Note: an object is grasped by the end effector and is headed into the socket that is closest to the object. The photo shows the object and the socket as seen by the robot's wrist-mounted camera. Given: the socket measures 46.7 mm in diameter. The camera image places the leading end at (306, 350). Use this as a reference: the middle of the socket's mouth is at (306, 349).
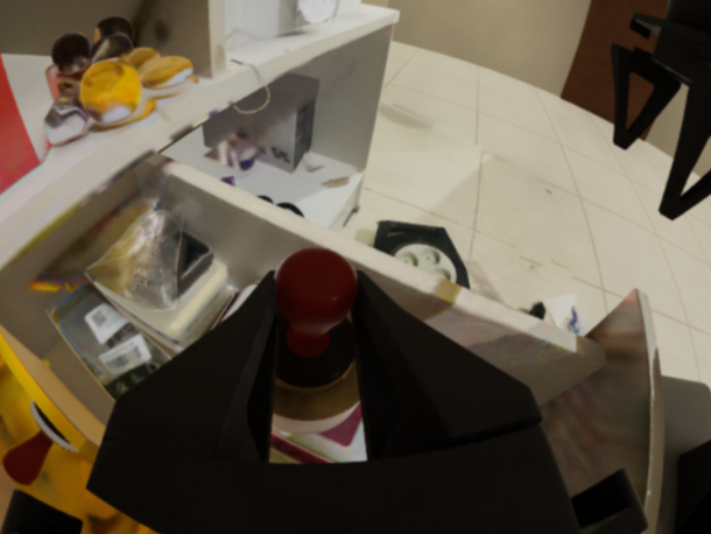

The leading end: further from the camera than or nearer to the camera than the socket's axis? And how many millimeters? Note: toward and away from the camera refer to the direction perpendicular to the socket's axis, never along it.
2.6 mm nearer

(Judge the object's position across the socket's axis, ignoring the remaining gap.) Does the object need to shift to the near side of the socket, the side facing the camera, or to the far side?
far

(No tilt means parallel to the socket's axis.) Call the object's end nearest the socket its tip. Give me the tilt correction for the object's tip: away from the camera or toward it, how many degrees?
Toward the camera, 4°

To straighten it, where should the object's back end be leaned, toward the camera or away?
It should be leaned away from the camera.
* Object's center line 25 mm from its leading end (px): (309, 330)
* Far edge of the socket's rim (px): (312, 310)
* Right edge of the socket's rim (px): (354, 355)
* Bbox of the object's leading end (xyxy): [259, 310, 351, 394]
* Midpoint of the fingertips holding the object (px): (315, 283)
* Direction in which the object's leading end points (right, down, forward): [-0.06, 0.70, 0.72]
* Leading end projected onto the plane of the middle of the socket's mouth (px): (305, 354)
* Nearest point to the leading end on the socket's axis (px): (307, 345)
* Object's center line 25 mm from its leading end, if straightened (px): (309, 326)
